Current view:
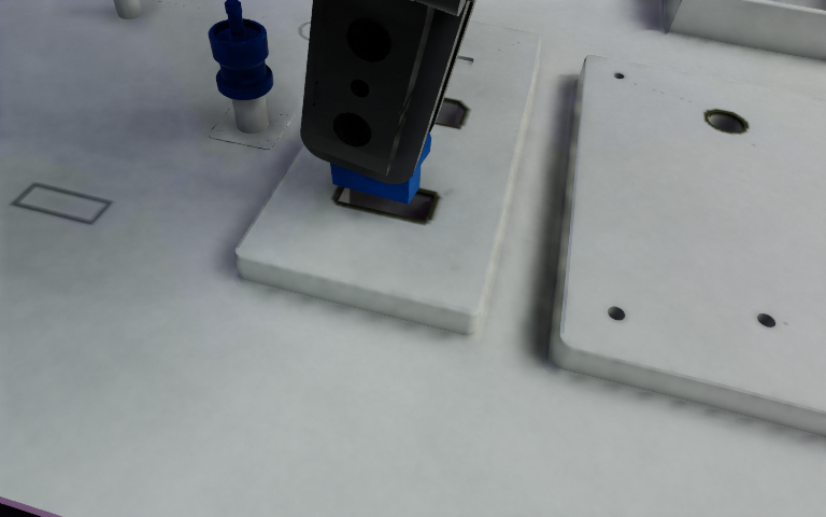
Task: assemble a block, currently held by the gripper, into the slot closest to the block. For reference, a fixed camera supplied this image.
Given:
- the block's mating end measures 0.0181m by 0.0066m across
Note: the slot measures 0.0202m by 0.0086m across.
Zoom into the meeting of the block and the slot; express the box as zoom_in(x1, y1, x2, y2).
zoom_in(210, 70, 440, 300)
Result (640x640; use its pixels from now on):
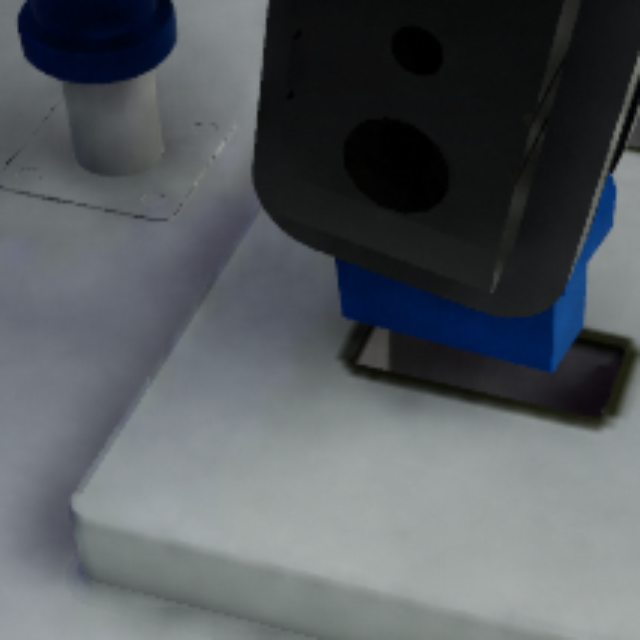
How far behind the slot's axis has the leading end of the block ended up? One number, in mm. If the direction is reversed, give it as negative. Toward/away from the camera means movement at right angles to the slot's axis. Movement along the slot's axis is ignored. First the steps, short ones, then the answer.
Lower end at x=463, y=320, slot at x=489, y=353
Gap along the axis ≈ 3.5 mm
Pushed straight in, it lands at x=462, y=354
Its miss has a component of 1.9 px toward the viewer
Scale that way ≈ 8.51 px/mm
Offset = 1.9 / 8.51 = 0.2 mm
Final answer: -0.2
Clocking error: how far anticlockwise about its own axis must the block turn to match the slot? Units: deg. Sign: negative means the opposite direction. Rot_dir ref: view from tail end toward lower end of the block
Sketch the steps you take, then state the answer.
Across its lower end, its midline runs from x=359, y=293 to x=570, y=349
Matched to the slot, that would run from x=353, y=301 to x=574, y=340
So it's rolled about 7° clockwise
Final answer: 7
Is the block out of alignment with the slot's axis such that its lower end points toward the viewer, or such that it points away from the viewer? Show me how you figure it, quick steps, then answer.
If it were straight, the block would be seen about 49° from end-on
It's seen about 51° from end-on
Its tail end leans 51 - 49 = 2° away from the viewer, so its lower end points toward the viewer
Final answer: toward
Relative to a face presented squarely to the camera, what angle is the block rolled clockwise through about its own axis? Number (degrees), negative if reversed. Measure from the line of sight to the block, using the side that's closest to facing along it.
25
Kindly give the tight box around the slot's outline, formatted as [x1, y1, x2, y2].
[351, 293, 625, 417]
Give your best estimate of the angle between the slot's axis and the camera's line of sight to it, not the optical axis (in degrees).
48°
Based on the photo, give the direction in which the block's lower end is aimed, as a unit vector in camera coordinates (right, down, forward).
[-0.02, 0.69, 0.72]
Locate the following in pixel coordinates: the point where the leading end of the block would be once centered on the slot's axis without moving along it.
x=491, y=320
